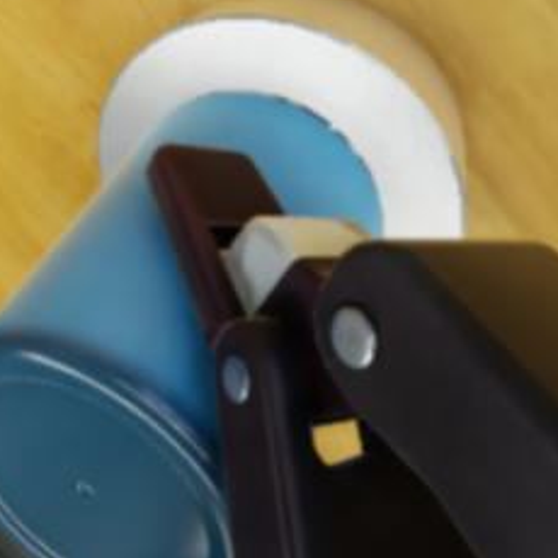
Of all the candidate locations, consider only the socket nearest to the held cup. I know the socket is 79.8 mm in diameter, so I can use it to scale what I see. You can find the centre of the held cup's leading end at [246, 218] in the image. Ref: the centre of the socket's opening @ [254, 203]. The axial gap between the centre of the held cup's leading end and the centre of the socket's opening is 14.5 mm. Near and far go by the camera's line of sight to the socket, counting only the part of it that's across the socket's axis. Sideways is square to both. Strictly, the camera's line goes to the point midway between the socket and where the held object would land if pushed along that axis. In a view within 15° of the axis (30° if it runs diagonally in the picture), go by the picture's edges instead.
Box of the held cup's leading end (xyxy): [131, 91, 384, 326]
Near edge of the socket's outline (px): [312, 110]
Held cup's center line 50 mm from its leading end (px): [174, 338]
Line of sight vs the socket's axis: 39°
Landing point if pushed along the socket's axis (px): [261, 192]

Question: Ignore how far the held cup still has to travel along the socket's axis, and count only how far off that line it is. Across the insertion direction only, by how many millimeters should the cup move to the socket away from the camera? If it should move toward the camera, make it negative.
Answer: +5.6 mm

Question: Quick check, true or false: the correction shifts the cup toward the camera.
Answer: False

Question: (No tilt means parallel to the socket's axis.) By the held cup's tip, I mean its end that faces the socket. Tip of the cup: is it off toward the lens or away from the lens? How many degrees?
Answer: Away from the lens, 6°

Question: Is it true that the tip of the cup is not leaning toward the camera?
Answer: Yes
